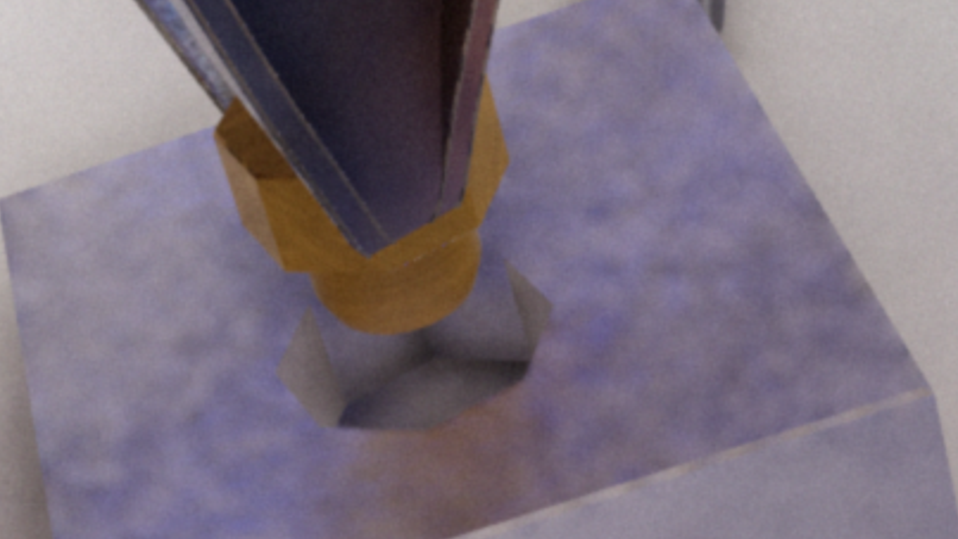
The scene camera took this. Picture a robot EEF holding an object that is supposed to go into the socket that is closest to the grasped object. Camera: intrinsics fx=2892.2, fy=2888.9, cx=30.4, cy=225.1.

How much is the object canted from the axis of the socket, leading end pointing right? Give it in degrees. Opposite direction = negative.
-1
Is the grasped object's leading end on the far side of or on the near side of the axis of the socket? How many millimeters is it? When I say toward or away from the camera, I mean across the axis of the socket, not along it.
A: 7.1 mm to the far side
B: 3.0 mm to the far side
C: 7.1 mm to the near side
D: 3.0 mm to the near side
A
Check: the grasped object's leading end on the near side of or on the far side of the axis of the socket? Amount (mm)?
7.1 mm to the far side
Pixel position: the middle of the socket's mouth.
(412, 339)
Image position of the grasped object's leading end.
(403, 289)
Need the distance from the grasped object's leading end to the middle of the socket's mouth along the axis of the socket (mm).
0.4
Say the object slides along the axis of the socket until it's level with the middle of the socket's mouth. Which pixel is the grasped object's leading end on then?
(404, 292)
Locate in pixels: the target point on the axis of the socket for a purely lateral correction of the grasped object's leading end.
(411, 335)
